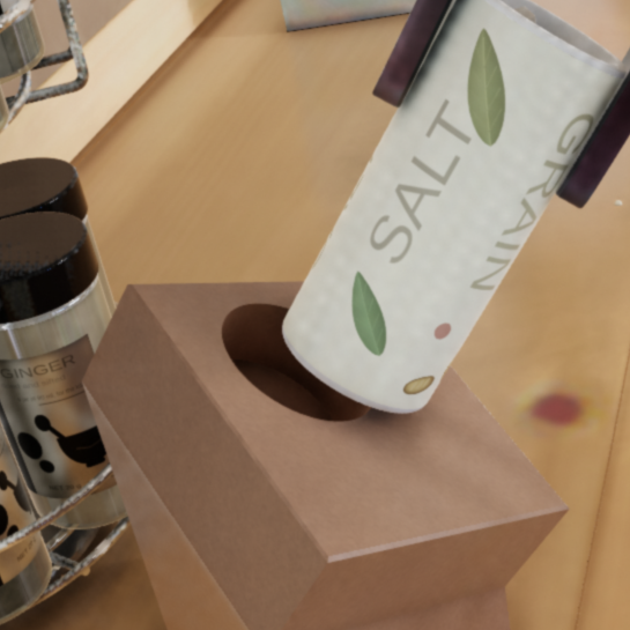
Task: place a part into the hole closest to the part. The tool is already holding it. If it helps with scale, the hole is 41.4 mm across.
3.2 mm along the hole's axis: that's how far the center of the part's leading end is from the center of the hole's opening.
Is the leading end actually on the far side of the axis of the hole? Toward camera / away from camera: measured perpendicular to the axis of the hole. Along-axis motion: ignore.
Yes
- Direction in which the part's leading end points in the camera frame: [-0.47, 0.76, 0.45]
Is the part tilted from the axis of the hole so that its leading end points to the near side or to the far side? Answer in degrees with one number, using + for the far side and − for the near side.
-9.4
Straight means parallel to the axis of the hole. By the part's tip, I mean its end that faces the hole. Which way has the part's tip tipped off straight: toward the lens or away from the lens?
Toward the lens, by 9.4°.
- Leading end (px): [352, 367]
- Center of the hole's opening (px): [300, 360]
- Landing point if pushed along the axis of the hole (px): [346, 376]
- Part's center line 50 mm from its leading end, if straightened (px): [455, 203]
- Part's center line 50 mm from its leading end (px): [454, 189]
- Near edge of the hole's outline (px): [274, 400]
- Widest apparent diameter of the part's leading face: 162 px
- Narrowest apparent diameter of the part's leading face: 59 px
